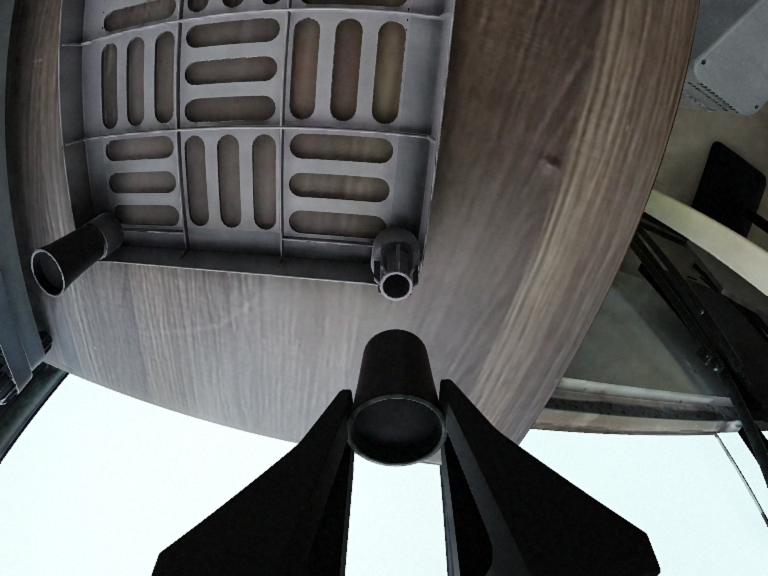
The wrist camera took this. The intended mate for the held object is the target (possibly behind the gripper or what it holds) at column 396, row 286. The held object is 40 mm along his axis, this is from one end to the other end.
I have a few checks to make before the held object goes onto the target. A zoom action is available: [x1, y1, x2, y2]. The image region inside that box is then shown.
[270, 250, 550, 530]
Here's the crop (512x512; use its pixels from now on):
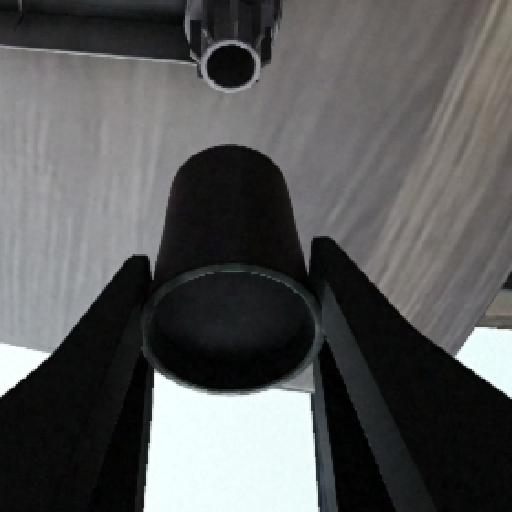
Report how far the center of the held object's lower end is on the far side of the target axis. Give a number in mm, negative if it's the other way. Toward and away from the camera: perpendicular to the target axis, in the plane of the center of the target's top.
8.4
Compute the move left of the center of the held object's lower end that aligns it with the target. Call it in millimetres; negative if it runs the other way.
-0.6
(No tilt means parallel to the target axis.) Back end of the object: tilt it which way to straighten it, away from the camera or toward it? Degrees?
Away from the camera, 6°
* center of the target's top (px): (230, 66)
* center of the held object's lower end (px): (229, 192)
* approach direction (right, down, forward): [0.02, -0.48, 0.88]
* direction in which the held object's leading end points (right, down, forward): [0.02, -0.38, 0.92]
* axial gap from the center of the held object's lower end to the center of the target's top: 35.7 mm
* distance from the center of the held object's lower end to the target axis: 8.4 mm
